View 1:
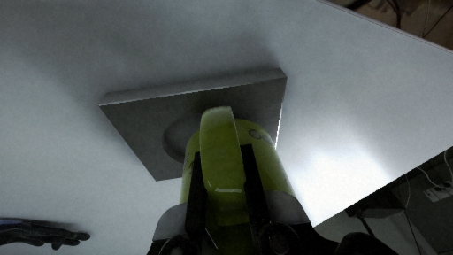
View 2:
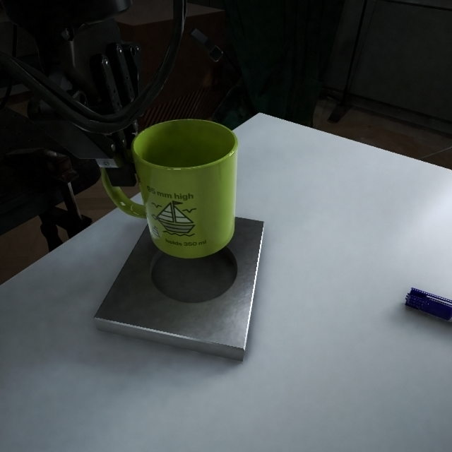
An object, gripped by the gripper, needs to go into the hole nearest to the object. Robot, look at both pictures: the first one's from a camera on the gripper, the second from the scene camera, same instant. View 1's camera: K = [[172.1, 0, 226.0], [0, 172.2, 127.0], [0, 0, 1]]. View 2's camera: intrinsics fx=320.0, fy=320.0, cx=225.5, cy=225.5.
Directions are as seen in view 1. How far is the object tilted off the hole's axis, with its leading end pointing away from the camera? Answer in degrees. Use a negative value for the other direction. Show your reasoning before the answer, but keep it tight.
Leading end at (229, 152)
50 mm back along its center line: (236, 202)
If it were straight, that would be at (237, 204)
The difference has a component of 1.6 px towards the camera
At about 0.56 px/mm, that's 1.6 / 0.56 = 2.9 mm
Its tail end leans asin(2.9 / 50) = 3° that way, so its leading end points away from the camera
Final answer: 3
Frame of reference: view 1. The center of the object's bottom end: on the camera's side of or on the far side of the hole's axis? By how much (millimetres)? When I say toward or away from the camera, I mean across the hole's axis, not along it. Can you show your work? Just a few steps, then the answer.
View 1: leading end at (229, 152), hole at (202, 143)
View 2: leading end at (192, 227), hole at (194, 266)
Let g be the gap along the axis, d the offset away from view 1's camera, and s the offset to the right in view 1
s ≈ 27.3 mm
In view 1 it looks 9.1 mm out along the axis: 0.75 g + 0.66 d - 0.06 s = 9.1
In view 2 it looks -0.8 mm across the axis (right is positive): 0.93 d + 0.36 s = -0.8
Solving: g = 24.4 mm, d = -11.4 mm
Final answer: Camera's side, 11.4 mm
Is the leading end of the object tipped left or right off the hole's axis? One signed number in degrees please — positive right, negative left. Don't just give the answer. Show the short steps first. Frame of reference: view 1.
Leading end at (229, 152)
50 mm back along its center line: (236, 202)
If it were straight, that would be at (237, 204)
The difference has a component of 1.4 px left
At about 1.31 px/mm, that's 1.4 / 1.31 = 1.1 mm
Its tail end leans asin(1.1 / 50) = 1° that way, so its leading end points right
Final answer: 1
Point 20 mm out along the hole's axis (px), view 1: (202, 158)
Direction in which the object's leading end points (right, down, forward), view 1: [-0.09, -0.64, 0.76]
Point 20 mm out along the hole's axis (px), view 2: (194, 252)
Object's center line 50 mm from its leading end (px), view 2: (188, 187)
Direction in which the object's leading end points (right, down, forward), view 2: [0.00, 0.74, 0.67]
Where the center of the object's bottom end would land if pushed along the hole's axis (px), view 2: (193, 244)
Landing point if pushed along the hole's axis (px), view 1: (226, 134)
